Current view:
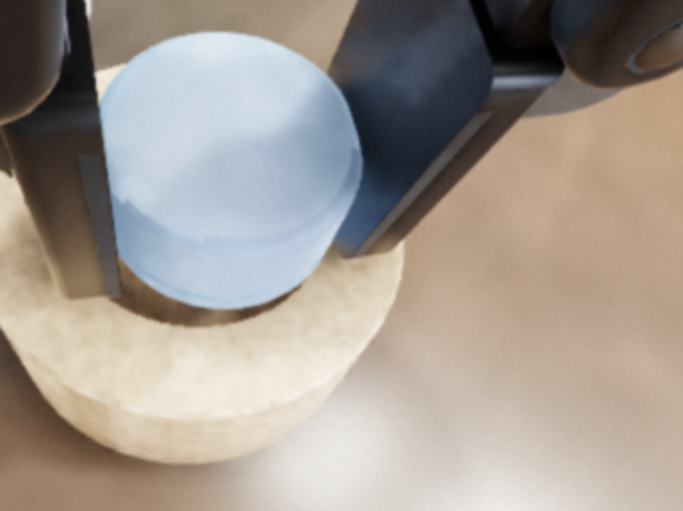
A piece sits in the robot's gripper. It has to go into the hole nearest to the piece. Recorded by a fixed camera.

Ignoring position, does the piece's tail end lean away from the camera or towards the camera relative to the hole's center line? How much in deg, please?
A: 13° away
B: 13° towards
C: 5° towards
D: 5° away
C
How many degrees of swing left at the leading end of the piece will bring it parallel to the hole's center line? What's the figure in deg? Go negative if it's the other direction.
-1
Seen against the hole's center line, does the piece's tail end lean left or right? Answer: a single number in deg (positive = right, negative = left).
1
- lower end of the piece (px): [220, 202]
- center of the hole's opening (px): [197, 205]
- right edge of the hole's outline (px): [327, 219]
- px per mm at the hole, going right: 7.3
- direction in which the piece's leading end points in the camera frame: [-0.14, 0.39, 0.91]
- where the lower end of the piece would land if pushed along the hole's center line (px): [219, 212]
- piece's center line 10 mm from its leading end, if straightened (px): [226, 153]
